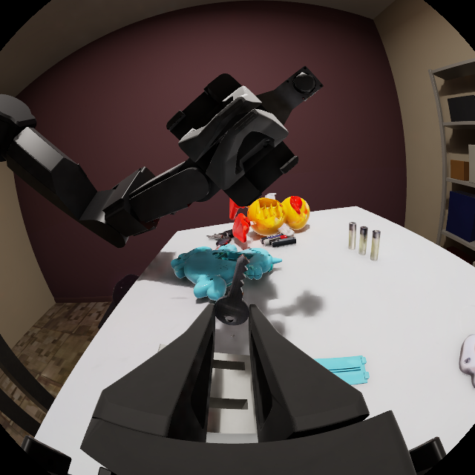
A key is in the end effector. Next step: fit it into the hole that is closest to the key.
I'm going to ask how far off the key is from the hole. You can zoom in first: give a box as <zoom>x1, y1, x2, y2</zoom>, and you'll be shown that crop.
<zoom>150, 190, 350, 390</zoom>
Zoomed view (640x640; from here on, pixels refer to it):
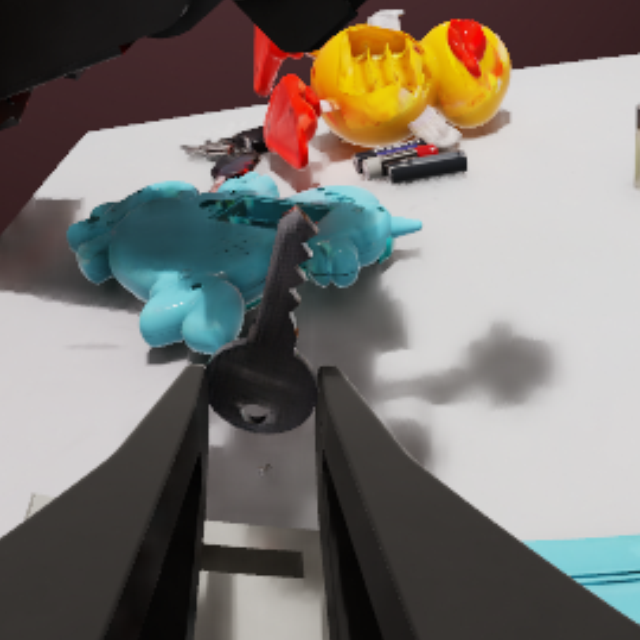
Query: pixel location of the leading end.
(251, 428)
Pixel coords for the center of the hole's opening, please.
(245, 560)
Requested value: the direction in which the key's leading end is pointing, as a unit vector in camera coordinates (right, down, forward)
[-0.19, 0.94, 0.29]
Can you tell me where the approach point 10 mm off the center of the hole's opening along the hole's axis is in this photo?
(253, 535)
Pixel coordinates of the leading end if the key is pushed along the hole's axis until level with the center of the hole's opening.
(222, 553)
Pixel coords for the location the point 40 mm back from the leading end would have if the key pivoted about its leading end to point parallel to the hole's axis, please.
(294, 230)
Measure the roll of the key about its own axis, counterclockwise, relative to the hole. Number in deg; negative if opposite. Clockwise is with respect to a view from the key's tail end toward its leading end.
-11
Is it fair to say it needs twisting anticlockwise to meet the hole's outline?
Yes
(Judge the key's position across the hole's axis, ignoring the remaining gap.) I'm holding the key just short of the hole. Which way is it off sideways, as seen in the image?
Left.
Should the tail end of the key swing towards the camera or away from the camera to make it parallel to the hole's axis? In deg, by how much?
towards, 4 degrees
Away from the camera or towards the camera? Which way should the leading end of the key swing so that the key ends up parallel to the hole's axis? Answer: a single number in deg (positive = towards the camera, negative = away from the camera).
-4
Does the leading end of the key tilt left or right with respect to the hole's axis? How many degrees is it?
0 degrees
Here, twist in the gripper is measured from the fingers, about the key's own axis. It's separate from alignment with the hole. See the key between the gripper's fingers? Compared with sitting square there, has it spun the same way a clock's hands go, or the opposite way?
It has spun the same way as a clock's hands, by 9°.
